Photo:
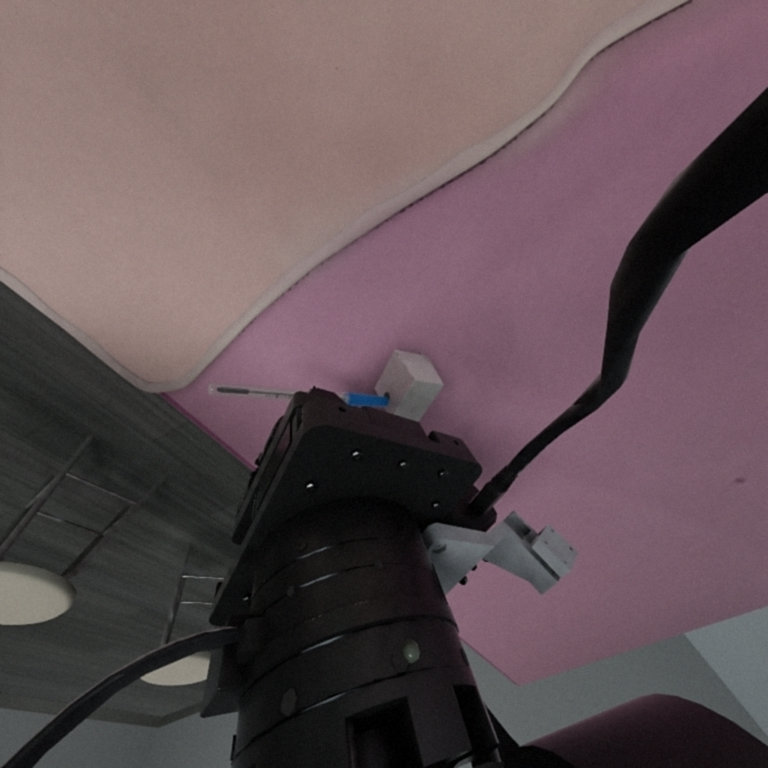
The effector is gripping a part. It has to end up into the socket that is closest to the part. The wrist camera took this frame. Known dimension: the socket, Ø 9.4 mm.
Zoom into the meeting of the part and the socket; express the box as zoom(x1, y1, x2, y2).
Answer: zoom(330, 340, 430, 440)
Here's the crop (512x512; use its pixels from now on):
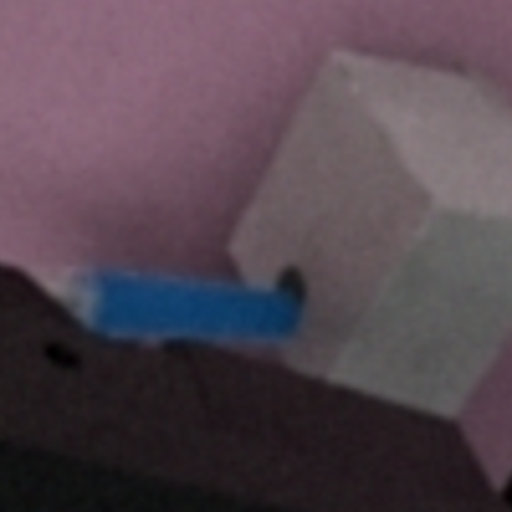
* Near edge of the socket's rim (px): (305, 295)
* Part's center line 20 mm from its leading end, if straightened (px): (173, 306)
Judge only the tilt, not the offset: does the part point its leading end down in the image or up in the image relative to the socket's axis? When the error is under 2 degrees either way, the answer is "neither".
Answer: neither
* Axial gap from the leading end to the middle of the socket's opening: 2.4 mm
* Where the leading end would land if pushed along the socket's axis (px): (298, 317)
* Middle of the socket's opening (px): (289, 294)
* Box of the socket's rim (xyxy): [273, 265, 305, 323]
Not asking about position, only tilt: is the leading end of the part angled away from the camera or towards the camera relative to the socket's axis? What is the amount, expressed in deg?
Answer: 14.5 degrees away
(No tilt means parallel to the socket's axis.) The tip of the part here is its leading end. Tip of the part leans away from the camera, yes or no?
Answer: Yes
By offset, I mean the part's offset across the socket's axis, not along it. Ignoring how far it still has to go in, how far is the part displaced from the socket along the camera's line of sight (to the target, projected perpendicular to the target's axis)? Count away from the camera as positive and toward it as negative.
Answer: -3.2 mm
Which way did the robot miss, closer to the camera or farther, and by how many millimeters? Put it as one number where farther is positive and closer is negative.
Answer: -3.2 mm
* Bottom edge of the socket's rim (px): (286, 323)
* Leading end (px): (285, 316)
